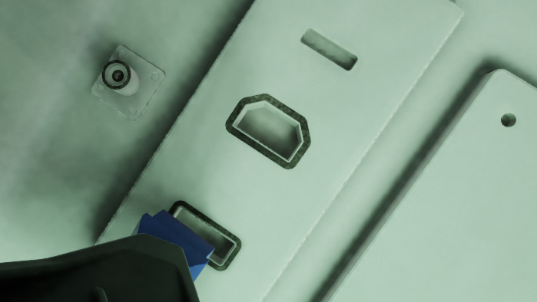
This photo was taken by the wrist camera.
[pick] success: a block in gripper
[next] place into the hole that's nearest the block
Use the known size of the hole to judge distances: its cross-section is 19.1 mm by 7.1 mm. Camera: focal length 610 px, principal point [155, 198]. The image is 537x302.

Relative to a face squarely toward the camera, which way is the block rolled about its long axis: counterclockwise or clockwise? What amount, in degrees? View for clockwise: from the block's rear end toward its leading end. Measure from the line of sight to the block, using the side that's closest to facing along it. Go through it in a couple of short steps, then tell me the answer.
Across its leading end, its midline runs from [158, 217] to [209, 256]
Square to the camera, that would run from [162, 211] to [204, 262]
So it's rolled about 16° counterclockwise
Answer: Counterclockwise, 16°
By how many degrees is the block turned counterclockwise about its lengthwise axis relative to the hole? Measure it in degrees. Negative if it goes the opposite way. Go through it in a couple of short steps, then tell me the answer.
Across its leading end, its midline runs from [158, 217] to [209, 256]
Matched to the hole, that would run from [157, 217] to [210, 256]
So it's rolled about 1° clockwise
Answer: -1
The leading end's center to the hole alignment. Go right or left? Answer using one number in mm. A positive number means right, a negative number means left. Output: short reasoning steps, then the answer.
Leading end at [183, 236], hole at [200, 235]
Gap along the axis ≈ 8.5 mm
Pushed straight in, it lands at [187, 233]
Its miss has a component of 12.9 px left
Scale that way ≈ 3.4 px/mm
Offset = 12.9 / 3.4 = 3.8 mm
Answer: 3.8
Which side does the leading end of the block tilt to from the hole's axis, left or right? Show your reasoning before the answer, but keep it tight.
Leading end at [183, 236]
10 mm back along its center line: [168, 249]
If it were straight, that would be at [179, 240]
The difference has a component of 11.4 px left
At about 3.74 px/mm, that's 11.4 / 3.74 = 3.0 mm
Its rear end leans asin(3.0 / 10) = 17° that way, so its leading end points right
Answer: Right
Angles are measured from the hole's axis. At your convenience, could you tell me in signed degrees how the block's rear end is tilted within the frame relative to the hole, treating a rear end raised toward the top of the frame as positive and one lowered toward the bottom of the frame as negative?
-15°
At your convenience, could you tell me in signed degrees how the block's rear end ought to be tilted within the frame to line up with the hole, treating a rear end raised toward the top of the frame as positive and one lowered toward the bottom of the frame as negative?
+15°
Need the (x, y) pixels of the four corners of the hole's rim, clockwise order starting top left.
[179, 207], [234, 244], [220, 264], [166, 227]
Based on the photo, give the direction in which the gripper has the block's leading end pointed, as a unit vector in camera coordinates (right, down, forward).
[0.45, -0.29, 0.84]
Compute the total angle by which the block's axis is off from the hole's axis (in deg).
24°
